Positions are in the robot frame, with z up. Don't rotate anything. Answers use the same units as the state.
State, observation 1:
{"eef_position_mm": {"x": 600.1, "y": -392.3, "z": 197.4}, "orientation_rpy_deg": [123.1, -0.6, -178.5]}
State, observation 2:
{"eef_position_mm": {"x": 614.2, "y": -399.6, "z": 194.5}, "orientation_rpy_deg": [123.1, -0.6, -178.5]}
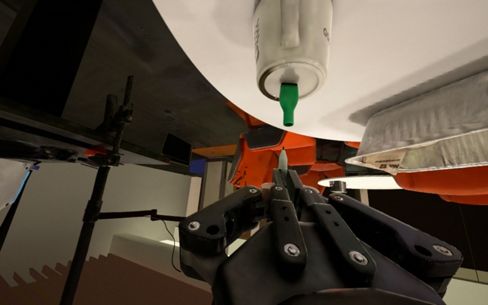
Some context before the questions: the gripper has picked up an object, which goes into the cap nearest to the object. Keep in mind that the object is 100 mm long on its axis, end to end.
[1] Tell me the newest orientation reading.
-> [123.1, -0.6, -178.5]

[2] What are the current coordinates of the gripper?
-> {"x": 614.2, "y": -399.6, "z": 194.5}
